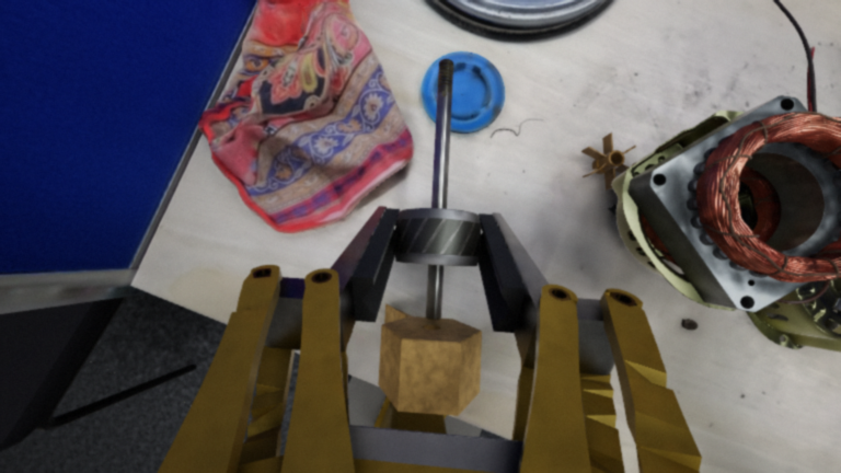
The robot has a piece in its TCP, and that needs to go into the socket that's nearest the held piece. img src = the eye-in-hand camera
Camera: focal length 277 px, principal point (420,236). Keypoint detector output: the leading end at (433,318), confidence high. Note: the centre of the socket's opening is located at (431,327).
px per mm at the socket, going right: 2.0
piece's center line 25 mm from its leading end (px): (435,270)
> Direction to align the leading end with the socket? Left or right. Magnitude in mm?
0.8 mm left
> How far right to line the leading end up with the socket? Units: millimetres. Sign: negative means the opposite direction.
-0.8
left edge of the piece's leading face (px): (425,317)
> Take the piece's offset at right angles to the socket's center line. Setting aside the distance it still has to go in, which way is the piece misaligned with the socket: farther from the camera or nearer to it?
Farther
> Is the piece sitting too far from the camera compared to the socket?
Yes
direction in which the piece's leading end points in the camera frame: [-0.05, 1.00, -0.06]
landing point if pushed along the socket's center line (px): (433,324)
